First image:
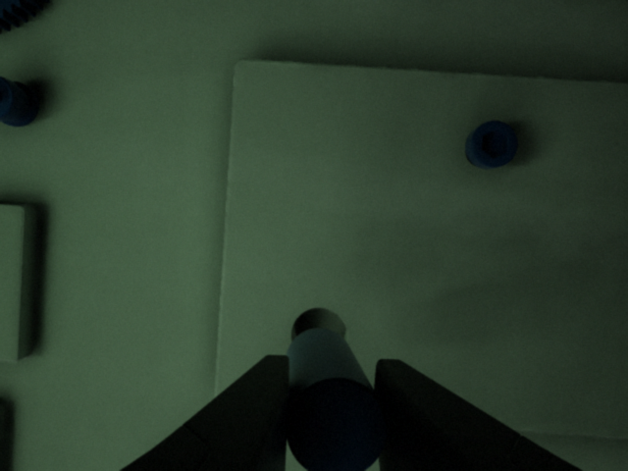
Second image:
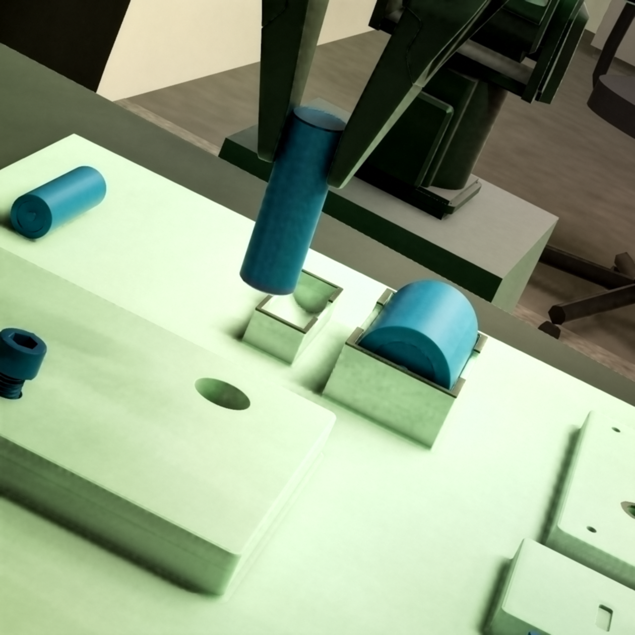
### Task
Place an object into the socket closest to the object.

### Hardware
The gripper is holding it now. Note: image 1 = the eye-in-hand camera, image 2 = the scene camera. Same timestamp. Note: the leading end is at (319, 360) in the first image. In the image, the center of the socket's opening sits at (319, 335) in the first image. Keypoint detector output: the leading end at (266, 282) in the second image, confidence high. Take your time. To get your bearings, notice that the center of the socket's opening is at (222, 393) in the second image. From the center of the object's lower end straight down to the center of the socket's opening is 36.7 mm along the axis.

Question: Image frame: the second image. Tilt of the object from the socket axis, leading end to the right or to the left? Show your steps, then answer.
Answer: Leading end at (266, 282)
30 mm back along its center line: (298, 184)
If it were straight, that would be at (308, 186)
The difference has a component of 9.4 px to the left
At about 3.71 px/mm, that's 9.4 / 3.71 = 2.5 mm
Its tail end leans asin(2.5 / 30) = 5° that way, so its leading end points to the right
Final answer: Right
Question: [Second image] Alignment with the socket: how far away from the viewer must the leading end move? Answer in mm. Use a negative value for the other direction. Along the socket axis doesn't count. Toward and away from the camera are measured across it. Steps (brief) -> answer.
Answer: The second image: leading end at (266, 282), socket at (222, 393)
The first image: leading end at (319, 360), socket at (319, 335)
Let g be the gap along the axis, d the offset away from the second image's camera, and s the offset to the right in the second image
s ≈ -0.9 mm
In the second image it looks 32.9 mm out along the axis: 0.91 g + 0.4 d = 32.9
In the first image it looks 5.9 mm out along the axis: 0.21 g + 0.96 d + 0.17 s = 5.9
Solving: g = 36.9 mm, d = -1.8 mm
Final answer: +1.8
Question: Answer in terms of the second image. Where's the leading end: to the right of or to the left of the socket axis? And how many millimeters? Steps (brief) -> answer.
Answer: Leading end at (266, 282), socket at (222, 393)
Gap along the axis ≈ 36.7 mm
Pushed straight in, it lands at (218, 394)
Its miss has a component of 3.3 px to the left
Scale that way ≈ 3.53 px/mm
Offset = 3.3 / 3.53 = 0.9 mm
Final answer: 0.9 mm left
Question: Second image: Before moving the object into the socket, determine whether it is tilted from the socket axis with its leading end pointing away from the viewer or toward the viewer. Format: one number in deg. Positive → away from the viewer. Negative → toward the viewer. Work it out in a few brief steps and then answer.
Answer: Leading end at (266, 282)
30 mm back along its center line: (298, 184)
If it were straight, that would be at (308, 186)
The difference has a component of 1.3 px toward the viewer
At about 1.07 px/mm, that's 1.3 / 1.07 = 1.2 mm
Its tail end leans asin(1.2 / 30) = 2° that way, so its leading end points away from the viewer
Final answer: +2
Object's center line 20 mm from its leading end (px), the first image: (324, 381)
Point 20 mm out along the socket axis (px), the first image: (317, 351)
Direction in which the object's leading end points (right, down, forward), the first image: [-0.05, 0.00, 1.00]
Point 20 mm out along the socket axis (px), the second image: (248, 333)
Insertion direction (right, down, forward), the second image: [-0.38, 0.86, 0.35]
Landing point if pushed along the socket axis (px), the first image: (322, 329)
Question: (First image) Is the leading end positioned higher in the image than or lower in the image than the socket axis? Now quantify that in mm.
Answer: 1.9 mm higher
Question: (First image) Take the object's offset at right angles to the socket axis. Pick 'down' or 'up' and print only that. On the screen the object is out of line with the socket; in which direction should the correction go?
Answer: down
